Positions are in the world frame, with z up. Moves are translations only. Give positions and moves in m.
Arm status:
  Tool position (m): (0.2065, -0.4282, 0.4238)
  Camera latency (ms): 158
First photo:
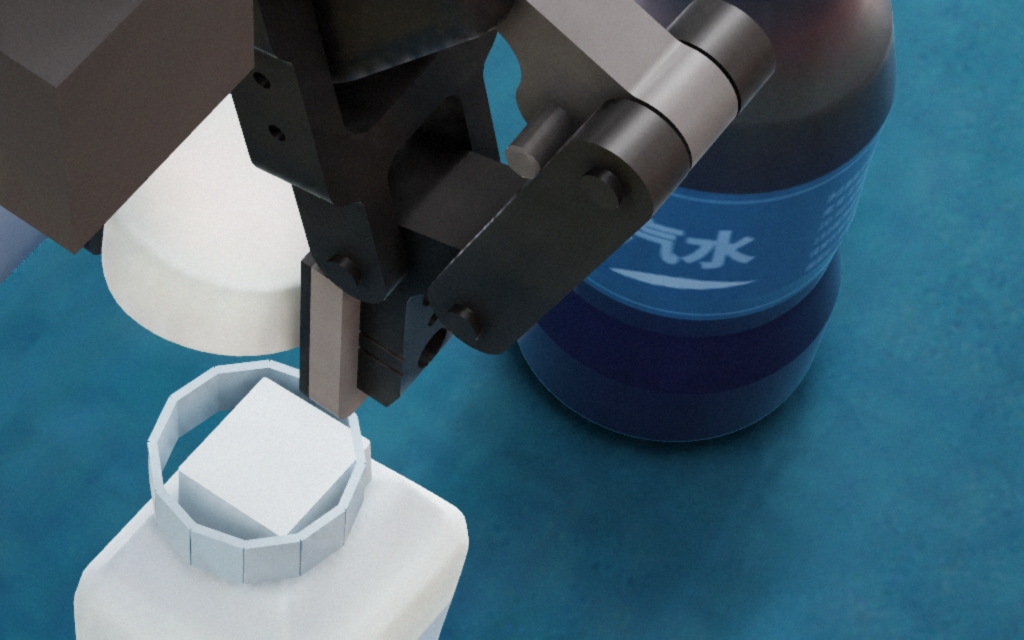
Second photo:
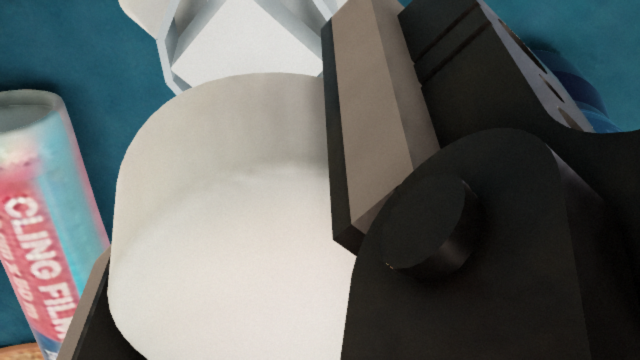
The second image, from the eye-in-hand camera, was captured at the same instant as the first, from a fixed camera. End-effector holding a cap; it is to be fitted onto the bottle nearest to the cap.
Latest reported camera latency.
158 ms
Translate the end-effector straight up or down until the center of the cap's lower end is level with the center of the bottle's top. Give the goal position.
(0.2065, -0.4282, 0.3793)
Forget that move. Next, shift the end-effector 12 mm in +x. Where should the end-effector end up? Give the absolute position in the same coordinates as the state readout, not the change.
(0.2185, -0.4282, 0.4238)
